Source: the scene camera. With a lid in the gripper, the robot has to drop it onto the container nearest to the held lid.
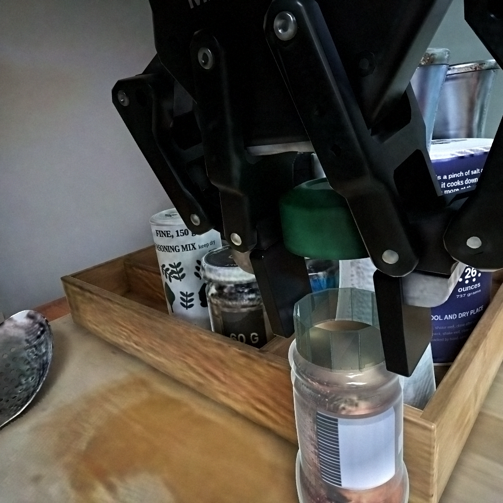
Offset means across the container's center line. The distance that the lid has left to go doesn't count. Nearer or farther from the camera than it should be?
farther
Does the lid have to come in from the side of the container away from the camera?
Yes
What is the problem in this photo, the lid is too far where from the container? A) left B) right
B
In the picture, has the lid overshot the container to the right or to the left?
It has overshot to the right.
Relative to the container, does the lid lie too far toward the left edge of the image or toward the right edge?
It lies too far toward the right edge.
